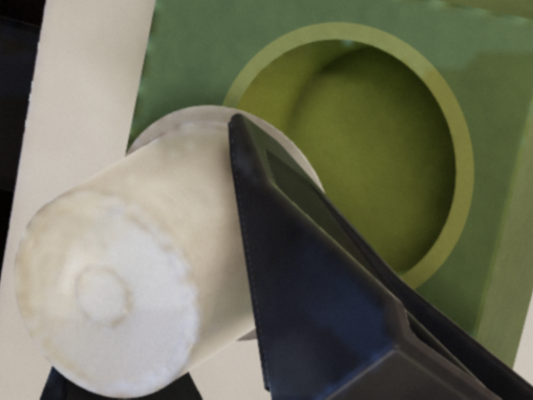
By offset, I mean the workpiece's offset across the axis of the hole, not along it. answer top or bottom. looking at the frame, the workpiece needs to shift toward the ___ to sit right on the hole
top
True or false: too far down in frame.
True
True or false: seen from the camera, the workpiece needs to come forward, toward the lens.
True
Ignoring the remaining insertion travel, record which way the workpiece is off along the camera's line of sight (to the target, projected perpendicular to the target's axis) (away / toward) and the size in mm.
Away, 24.7 mm
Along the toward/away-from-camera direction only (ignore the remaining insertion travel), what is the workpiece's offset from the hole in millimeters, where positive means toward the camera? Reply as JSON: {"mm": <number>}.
{"mm": -24.7}
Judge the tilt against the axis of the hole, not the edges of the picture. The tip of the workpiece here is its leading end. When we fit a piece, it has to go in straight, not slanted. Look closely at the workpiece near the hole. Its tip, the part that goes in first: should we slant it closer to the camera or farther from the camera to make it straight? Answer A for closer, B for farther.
A
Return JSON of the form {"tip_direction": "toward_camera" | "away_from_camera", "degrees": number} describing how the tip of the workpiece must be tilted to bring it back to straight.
{"tip_direction": "toward_camera", "degrees": 4}
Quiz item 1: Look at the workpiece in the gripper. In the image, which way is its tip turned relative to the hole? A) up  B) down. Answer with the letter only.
A
